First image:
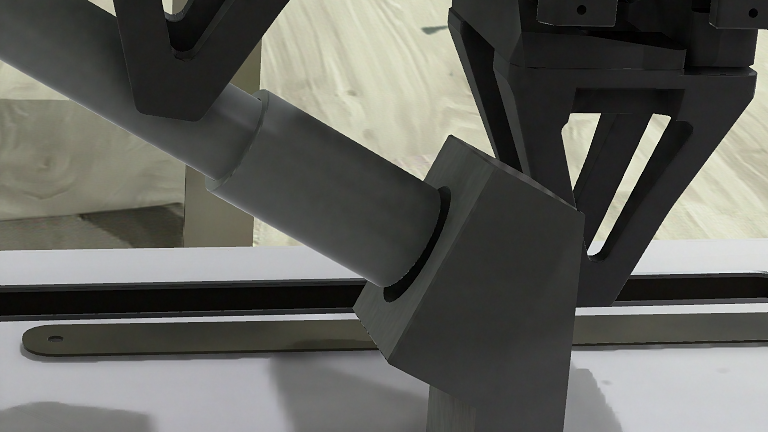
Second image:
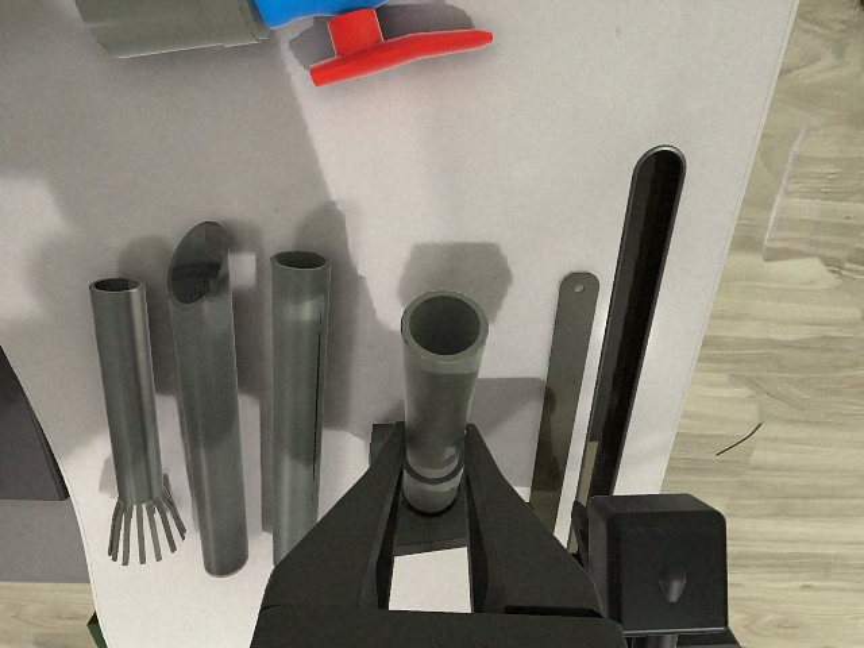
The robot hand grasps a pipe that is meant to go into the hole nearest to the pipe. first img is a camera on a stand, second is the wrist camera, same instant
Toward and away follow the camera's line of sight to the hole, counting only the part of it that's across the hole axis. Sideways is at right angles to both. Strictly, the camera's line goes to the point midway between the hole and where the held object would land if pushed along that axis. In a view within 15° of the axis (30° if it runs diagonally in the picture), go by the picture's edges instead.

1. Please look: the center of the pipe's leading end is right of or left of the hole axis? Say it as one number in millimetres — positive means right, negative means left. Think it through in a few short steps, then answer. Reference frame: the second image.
Leading end at (430, 483), hole at (429, 484)
Gap along the axis ≈ 2.6 mm
Pushed straight in, it lands at (429, 485)
Its miss has a component of 0.7 px right
Scale that way ≈ 2.06 px/mm
Offset = 0.7 / 2.06 = 0.3 mm
So: 0.3

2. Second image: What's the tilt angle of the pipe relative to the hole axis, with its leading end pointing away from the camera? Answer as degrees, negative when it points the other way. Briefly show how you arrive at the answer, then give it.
Leading end at (430, 483)
50 mm back along its center line: (433, 449)
If it were straight, that would be at (446, 442)
The difference has a component of 10.8 px closer to the camera
At about 2.37 px/mm, that's 10.8 / 2.37 = 4.6 mm
Its tail end leans asin(4.6 / 50) = 5° that way, so its leading end points farther from the camera
So: 5

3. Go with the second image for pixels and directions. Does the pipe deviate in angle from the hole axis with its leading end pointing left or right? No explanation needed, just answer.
Right
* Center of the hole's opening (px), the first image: (416, 244)
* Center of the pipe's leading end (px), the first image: (407, 237)
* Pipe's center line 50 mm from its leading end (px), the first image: (228, 135)
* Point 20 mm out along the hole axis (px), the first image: (343, 205)
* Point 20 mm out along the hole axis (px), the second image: (434, 470)
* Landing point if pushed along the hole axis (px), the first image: (417, 242)
